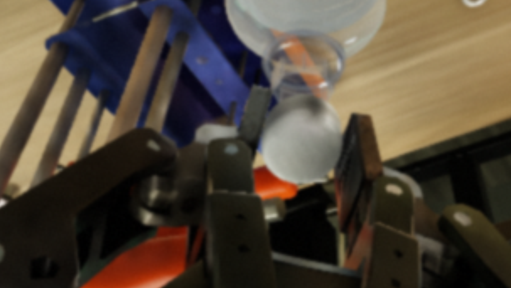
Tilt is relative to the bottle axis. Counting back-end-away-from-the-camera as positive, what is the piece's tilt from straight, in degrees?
-25.8 degrees
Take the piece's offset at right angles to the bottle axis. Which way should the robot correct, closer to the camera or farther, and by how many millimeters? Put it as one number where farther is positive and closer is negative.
-8 mm
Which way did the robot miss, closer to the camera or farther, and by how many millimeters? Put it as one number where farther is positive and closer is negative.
+8 mm
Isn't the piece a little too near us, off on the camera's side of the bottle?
No
